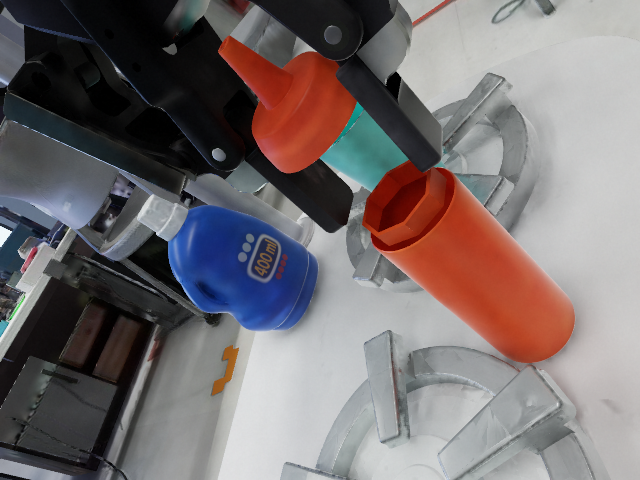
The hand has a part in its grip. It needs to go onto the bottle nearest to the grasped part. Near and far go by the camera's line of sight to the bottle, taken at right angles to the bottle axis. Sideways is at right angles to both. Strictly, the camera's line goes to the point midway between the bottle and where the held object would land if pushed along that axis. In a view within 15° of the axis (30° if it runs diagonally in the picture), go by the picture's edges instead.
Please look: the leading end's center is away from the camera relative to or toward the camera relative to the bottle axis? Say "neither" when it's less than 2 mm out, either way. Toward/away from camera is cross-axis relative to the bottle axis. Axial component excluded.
Away
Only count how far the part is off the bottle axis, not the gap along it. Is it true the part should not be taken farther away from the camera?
Yes
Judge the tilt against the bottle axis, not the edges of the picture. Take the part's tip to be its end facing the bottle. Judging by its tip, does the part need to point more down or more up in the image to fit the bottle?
down
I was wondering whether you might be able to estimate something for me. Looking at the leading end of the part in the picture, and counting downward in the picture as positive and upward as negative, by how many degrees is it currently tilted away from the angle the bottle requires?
-2°
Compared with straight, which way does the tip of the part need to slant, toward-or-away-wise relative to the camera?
Toward the camera
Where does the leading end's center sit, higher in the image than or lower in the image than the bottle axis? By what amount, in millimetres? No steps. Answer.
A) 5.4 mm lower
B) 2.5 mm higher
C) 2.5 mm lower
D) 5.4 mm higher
B
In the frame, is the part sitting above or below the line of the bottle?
Above
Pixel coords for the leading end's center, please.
[315, 120]
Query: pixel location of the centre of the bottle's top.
[394, 196]
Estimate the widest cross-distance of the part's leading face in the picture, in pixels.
125
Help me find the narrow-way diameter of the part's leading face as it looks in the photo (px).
53
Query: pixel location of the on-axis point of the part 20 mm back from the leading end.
[260, 79]
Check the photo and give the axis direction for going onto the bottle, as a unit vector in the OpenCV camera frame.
[0.74, 0.49, 0.46]
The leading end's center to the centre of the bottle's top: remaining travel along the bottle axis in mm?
34.6 mm
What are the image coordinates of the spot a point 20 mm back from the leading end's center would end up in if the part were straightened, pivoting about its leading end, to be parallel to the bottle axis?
[260, 74]
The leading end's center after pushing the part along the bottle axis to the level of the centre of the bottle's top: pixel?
[394, 185]
